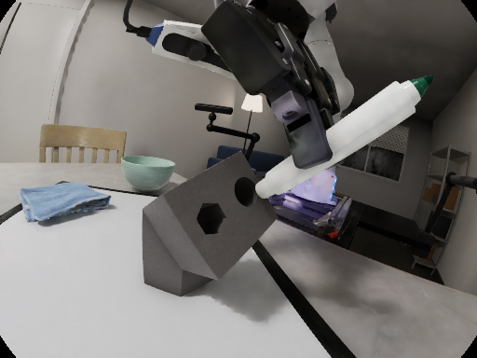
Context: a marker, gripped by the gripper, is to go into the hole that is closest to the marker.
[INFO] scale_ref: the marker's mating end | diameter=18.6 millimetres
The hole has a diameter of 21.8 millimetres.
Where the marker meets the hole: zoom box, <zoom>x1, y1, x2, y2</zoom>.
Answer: <zoom>190, 130, 310, 250</zoom>
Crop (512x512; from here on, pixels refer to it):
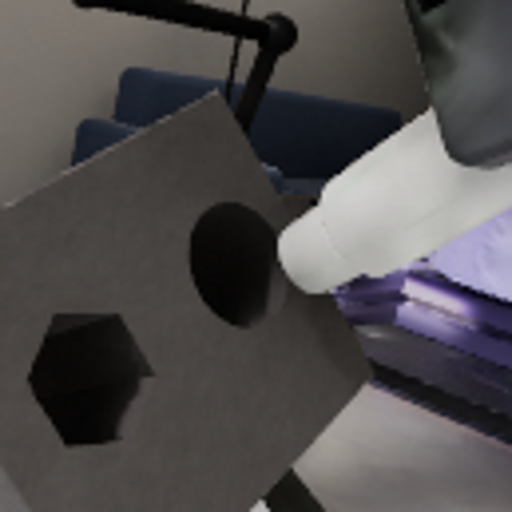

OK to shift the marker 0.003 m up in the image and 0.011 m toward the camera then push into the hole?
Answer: No. Swing the marker's back end 10 degrees down in the image, pivoting on its leading end. Then make that move, and slide it straight in.

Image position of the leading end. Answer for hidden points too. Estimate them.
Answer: (304, 260)

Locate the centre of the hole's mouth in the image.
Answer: (240, 264)

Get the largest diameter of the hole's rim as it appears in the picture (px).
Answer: 129 px

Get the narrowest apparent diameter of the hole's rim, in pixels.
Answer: 94 px

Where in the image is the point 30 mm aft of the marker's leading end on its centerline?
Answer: (431, 182)

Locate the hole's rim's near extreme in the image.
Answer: (192, 279)

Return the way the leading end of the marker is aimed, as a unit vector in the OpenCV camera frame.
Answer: [-0.57, 0.44, 0.69]

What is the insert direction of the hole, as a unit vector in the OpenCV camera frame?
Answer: [-0.62, 0.27, 0.74]

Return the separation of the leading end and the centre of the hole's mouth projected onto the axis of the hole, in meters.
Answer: 0.004 m

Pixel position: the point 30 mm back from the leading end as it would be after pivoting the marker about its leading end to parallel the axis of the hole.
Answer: (442, 215)

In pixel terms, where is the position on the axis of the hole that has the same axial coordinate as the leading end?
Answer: (254, 259)

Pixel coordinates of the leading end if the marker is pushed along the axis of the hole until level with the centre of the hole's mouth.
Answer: (290, 265)
